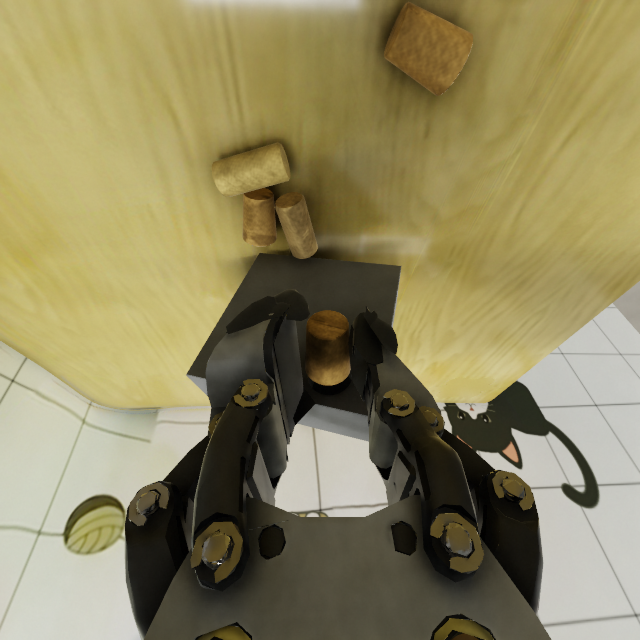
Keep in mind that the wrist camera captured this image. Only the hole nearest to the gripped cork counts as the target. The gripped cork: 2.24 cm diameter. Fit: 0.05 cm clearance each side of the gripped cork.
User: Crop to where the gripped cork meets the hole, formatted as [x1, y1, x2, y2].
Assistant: [270, 290, 380, 400]
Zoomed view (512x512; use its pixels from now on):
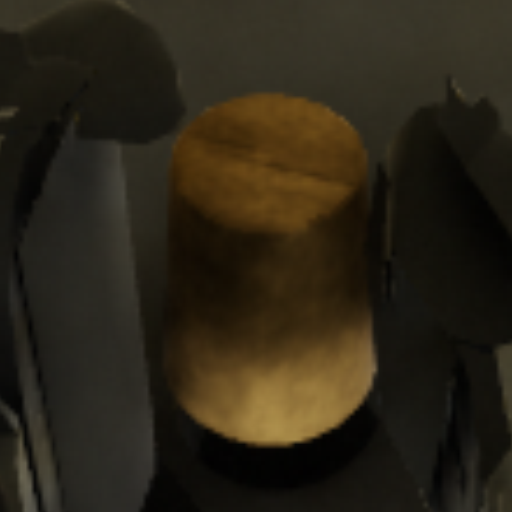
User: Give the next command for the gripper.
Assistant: Tilt the gripped cork's tail end 6° left and 5° to the near side, pivoting on its leading end. Then guide it straight in.
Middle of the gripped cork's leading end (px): [269, 355]
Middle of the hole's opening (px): [278, 389]
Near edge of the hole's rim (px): [298, 488]
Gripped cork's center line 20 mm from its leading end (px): [268, 233]
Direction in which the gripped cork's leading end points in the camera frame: [0.02, 0.70, 0.71]
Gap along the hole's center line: 7.9 mm
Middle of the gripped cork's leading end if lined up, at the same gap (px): [271, 355]
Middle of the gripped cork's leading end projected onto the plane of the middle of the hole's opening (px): [276, 390]
